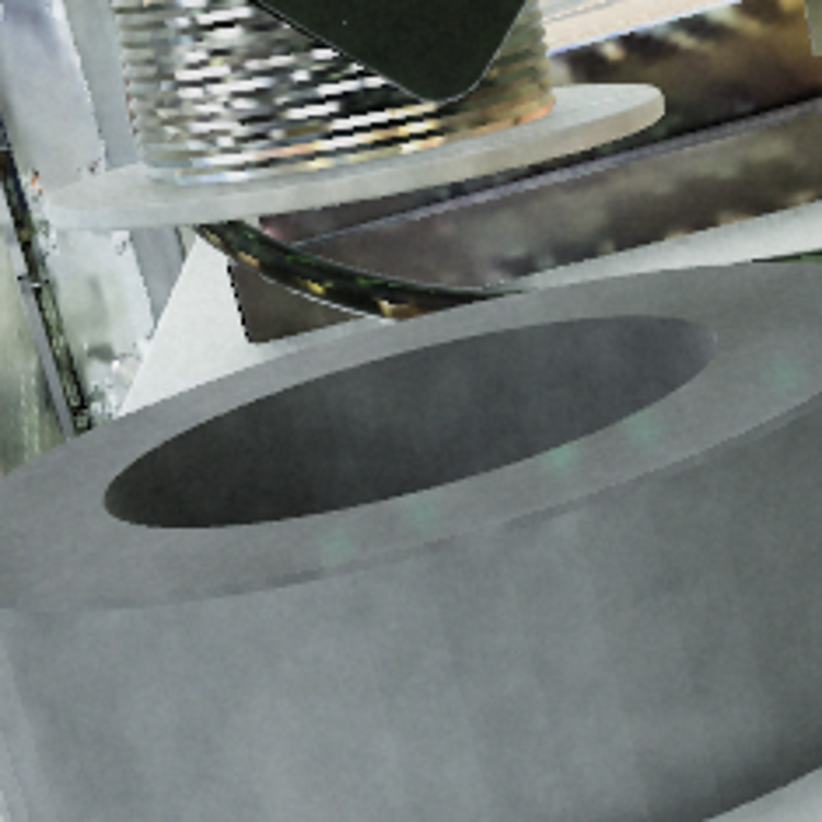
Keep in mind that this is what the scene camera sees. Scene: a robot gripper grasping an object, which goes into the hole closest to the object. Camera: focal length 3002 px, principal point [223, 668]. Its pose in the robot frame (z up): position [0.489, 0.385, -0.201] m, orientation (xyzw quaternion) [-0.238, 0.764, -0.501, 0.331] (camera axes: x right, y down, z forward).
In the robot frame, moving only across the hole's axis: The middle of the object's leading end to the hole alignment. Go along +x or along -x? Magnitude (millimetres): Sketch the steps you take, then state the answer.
Move right ≈ -1.1 mm, along [-0.70, -0.72, 0.00]
Move to the far side ≈ -5.6 mm, along [0.72, -0.70, 0.00]
x: -1.1 × -0.7 + -5.6 × 0.72 = -3.3 mm
Final answer: -x, 3.3 mm
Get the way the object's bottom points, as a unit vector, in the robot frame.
[0.04, 0.09, -1.00]
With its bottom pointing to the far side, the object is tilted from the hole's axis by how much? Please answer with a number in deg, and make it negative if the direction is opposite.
-2
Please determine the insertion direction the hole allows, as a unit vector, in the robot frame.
[0.00, 0.00, -1.00]
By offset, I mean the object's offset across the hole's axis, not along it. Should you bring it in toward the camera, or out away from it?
In toward the camera
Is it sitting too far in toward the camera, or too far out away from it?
Too far out away from it
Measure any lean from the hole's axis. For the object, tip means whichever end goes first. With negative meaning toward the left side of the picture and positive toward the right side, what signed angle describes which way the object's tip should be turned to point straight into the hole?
+5°
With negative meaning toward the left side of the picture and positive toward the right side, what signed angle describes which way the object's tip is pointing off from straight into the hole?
-5°
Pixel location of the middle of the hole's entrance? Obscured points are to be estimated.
[406, 416]
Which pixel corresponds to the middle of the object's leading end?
[353, 167]
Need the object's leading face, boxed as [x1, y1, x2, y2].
[48, 106, 662, 233]
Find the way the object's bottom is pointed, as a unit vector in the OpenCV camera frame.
[0.18, 0.95, 0.25]
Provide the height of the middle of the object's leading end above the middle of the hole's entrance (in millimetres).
20.1 mm
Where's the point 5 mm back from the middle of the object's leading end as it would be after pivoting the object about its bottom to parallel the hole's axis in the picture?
[338, 108]
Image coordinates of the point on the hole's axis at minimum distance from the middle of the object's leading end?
[343, 179]
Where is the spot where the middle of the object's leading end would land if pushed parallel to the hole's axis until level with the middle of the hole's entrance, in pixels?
[414, 398]
